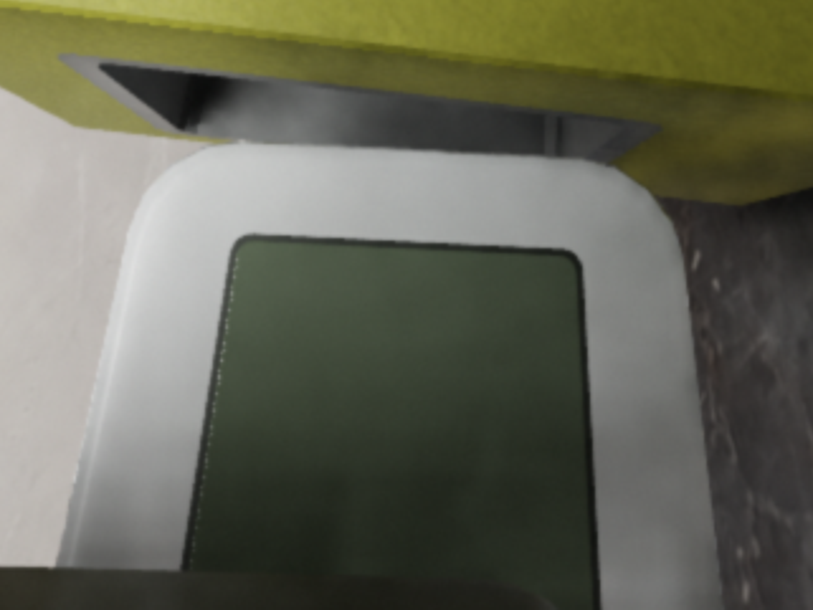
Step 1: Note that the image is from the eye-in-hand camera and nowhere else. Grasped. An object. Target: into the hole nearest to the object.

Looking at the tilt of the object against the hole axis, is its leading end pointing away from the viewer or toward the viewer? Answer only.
Away

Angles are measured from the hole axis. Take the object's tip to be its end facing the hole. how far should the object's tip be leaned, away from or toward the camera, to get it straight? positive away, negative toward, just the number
-4°

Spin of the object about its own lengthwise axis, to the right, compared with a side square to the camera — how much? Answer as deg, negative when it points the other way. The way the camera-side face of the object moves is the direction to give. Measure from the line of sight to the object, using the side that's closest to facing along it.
1

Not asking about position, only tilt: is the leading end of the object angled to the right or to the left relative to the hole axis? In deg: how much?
Left, 4°

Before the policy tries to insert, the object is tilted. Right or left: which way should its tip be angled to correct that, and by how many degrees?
Right, 4 degrees

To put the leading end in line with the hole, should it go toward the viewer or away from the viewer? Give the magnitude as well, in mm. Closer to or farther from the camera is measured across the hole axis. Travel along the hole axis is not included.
Toward, 1.6 mm

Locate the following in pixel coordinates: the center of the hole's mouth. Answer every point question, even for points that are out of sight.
(365, 129)

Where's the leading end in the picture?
(409, 180)

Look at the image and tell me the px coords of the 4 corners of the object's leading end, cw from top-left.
(197, 133), (626, 155), (560, 213), (253, 197)

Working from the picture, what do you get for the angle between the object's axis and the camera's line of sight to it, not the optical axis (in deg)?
77°

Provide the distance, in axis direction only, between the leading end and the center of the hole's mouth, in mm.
7.3 mm

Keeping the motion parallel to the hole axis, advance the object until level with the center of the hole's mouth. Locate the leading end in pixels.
(414, 137)

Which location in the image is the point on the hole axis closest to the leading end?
(359, 172)
